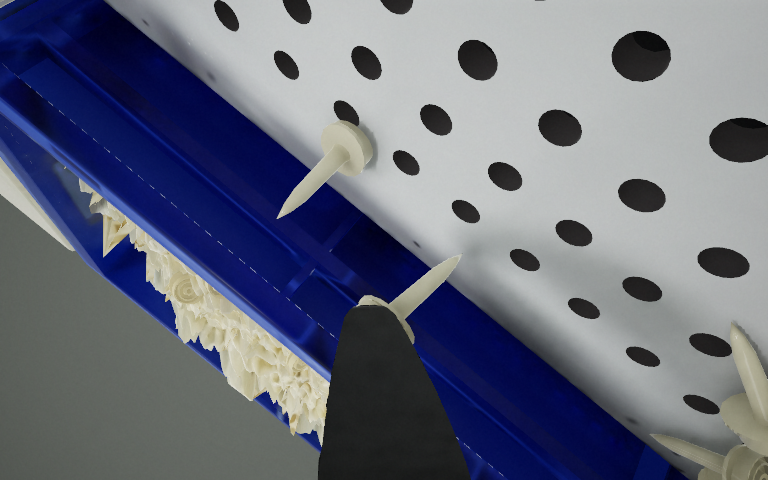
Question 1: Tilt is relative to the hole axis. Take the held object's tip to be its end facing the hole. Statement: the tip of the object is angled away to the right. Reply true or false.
true
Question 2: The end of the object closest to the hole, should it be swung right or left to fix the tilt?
It should be swung left.
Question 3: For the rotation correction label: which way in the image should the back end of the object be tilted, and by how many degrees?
Right, 12°
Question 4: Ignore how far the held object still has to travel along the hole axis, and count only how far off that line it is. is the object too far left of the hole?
no
